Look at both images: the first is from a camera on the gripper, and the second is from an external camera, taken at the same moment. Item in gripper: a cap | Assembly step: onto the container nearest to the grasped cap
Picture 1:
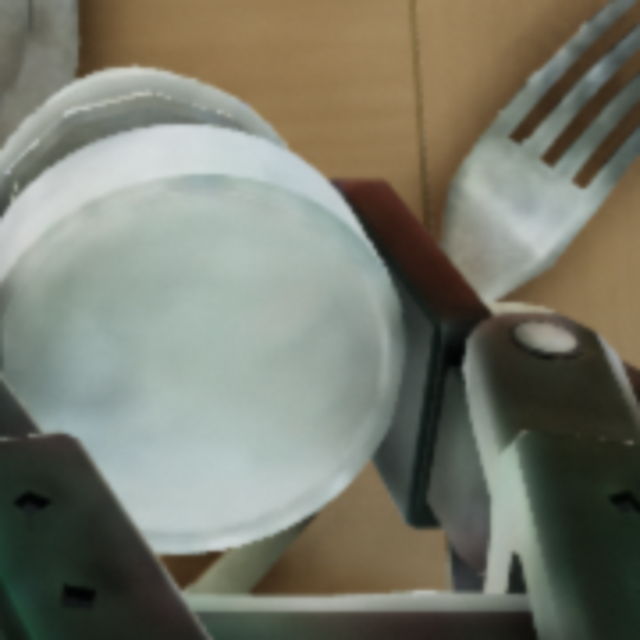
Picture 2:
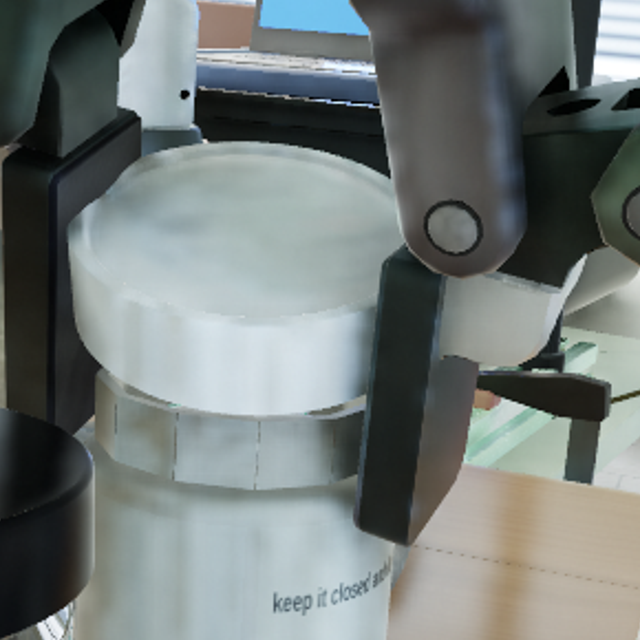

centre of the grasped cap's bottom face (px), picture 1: (172, 310)
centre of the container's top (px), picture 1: (149, 258)
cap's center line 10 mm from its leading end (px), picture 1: (189, 362)
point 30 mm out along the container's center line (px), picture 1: (163, 303)
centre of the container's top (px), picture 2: (245, 379)
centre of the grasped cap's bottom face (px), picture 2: (252, 310)
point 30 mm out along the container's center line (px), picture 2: (260, 133)
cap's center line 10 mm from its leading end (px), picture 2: (254, 237)
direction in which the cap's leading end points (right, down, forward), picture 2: [-0.07, 0.79, 0.61]
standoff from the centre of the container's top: 9.7 mm
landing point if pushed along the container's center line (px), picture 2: (247, 388)
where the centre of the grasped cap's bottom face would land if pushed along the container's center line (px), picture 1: (167, 295)
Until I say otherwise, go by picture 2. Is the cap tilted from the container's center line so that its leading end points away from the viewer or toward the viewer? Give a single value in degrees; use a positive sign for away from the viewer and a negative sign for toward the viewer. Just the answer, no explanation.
+21
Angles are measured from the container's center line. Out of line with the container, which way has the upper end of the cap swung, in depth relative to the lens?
Toward the lens
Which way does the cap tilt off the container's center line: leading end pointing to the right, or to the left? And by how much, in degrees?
2° right
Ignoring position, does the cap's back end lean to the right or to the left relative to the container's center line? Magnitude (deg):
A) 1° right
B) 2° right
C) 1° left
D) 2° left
D
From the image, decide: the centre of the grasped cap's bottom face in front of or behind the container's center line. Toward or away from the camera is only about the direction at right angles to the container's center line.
in front
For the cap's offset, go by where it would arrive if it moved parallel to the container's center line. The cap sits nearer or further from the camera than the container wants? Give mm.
Nearer, 4.4 mm.
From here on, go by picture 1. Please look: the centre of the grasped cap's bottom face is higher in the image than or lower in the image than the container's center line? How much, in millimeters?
4.0 mm lower
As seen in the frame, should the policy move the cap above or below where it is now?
Above
